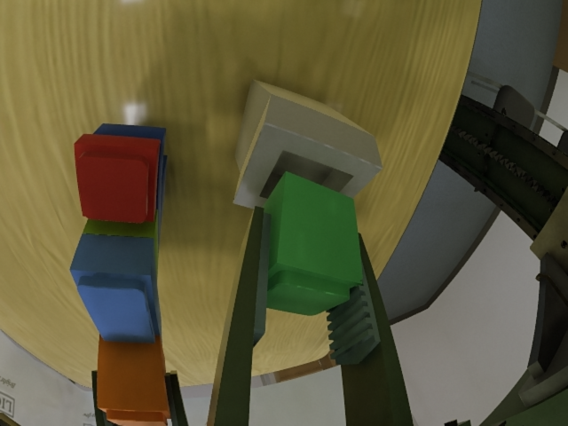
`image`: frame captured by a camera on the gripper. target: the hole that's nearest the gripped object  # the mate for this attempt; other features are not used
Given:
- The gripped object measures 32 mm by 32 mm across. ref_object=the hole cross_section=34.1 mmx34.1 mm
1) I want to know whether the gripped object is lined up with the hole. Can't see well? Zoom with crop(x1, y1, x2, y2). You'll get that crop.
crop(180, 110, 470, 400)
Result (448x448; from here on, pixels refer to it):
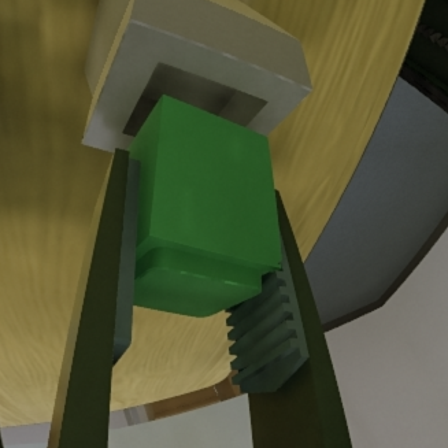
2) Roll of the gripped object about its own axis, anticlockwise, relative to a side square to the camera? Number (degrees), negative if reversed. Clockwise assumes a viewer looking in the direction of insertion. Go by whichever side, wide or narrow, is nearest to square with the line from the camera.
-27
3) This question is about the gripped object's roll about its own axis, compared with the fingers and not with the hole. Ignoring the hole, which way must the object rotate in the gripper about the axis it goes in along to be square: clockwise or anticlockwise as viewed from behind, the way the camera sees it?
anticlockwise
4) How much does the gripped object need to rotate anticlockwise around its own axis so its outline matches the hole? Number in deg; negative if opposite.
4
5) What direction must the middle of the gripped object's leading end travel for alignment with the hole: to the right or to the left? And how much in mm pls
Left, 0.1 mm
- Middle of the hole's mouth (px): [190, 117]
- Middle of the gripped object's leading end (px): [189, 150]
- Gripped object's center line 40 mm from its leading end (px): [184, 284]
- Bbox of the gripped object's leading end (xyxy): [118, 93, 268, 193]
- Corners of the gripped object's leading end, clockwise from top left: [162, 93], [268, 136], [209, 193], [118, 163]
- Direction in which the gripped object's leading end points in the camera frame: [0.07, -0.78, 0.62]
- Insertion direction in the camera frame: [0.08, -0.83, 0.56]
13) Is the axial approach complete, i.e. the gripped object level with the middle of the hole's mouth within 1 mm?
No
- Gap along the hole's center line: 12.2 mm
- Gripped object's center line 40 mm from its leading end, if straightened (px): [182, 288]
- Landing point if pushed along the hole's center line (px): [191, 117]
